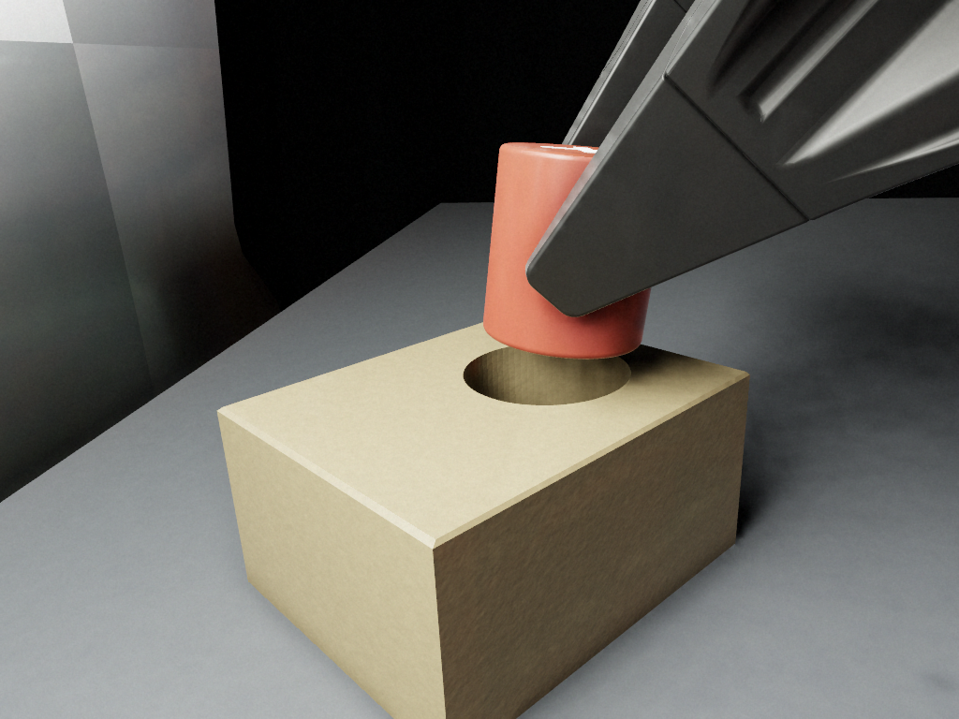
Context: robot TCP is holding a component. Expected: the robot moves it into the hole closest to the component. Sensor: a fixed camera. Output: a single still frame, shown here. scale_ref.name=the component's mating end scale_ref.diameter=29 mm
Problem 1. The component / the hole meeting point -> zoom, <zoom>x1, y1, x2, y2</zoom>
<zoom>370, 120, 750, 500</zoom>
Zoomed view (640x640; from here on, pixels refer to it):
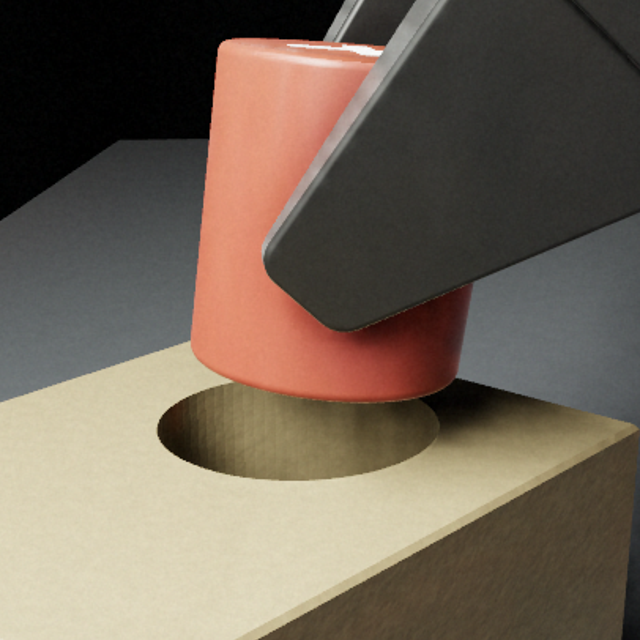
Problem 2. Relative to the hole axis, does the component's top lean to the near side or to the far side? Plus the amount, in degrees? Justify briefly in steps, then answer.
If it were straight, the component would be seen about 71° from end-on
It's seen about 74° from end-on
Its top leans 74 - 71 = 3° to the far side, so its lower end points to the near side
Final answer: 3 degrees to the far side
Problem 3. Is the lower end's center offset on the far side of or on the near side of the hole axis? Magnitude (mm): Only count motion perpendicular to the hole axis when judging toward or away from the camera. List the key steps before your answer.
Lower end at x=322, y=361, hole at x=296, y=422
Gap along the axis ≈ 7.3 mm
Pushed straight in, it lands at x=323, y=425
Its miss has a component of 3.1 px to the near side
Scale that way ≈ 3.39 px/mm
Offset = 3.1 / 3.39 = 0.9 mm
Final answer: 0.9 mm to the near side
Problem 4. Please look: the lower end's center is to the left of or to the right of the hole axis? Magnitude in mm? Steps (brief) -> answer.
Lower end at x=322, y=361, hole at x=296, y=422
Gap along the axis ≈ 7.3 mm
Pushed straight in, it lands at x=323, y=425
Its miss has a component of 26.3 px right
Scale that way ≈ 9.21 px/mm
Offset = 26.3 / 9.21 = 2.9 mm
Final answer: 2.9 mm right
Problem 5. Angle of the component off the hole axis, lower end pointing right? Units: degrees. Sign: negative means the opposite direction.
-7
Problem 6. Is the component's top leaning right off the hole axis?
Yes
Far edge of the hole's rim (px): x=297, y=375
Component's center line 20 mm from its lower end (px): x=344, y=174
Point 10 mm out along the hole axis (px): x=295, y=335
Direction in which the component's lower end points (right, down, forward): [-0.07, 0.94, 0.32]
